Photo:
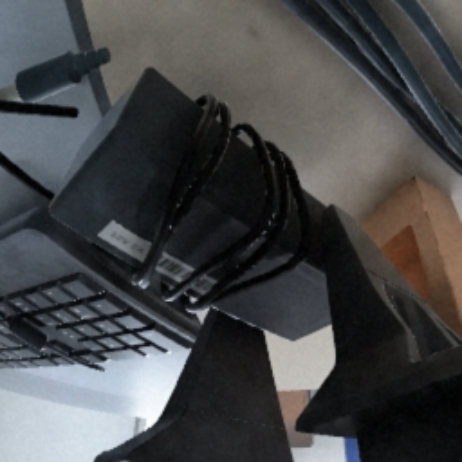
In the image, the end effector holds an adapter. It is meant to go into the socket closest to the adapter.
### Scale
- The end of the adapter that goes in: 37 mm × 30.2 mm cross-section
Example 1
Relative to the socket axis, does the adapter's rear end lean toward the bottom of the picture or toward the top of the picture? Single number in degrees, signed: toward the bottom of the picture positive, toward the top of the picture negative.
-8
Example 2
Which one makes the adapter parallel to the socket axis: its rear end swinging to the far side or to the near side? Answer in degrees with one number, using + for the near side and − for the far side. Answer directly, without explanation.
-11
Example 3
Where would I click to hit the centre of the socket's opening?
[383, 283]
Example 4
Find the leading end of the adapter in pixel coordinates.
[328, 288]
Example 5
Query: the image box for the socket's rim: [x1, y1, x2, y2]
[346, 222, 431, 342]
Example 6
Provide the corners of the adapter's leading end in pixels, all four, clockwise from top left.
[287, 276], [363, 231], [380, 302], [292, 344]
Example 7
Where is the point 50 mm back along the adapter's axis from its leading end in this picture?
[217, 222]
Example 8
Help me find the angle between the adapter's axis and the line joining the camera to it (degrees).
46°
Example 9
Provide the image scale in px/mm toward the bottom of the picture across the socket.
2.6
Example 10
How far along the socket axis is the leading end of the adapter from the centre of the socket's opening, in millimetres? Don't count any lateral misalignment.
22.7 mm
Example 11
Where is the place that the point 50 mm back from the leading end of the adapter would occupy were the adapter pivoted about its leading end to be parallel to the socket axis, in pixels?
[196, 239]
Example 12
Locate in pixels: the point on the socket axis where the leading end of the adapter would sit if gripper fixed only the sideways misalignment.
[337, 267]
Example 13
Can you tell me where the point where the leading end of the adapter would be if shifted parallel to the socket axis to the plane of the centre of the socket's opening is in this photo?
[376, 303]
